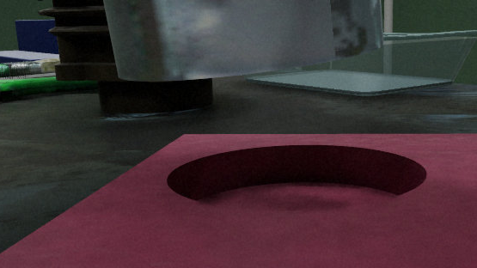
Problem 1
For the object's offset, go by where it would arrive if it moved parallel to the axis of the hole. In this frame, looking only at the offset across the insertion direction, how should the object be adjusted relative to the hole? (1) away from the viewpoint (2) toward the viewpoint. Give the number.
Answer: 2
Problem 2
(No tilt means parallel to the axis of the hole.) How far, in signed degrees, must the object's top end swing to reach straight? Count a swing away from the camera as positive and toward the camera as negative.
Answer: +2°
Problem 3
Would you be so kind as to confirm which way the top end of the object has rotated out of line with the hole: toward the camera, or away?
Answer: Toward
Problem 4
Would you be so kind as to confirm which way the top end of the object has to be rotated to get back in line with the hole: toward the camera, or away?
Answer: Away
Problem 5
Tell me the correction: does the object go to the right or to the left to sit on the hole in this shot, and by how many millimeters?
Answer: To the right, 8.9 millimeters
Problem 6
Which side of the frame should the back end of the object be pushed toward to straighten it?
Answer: Right
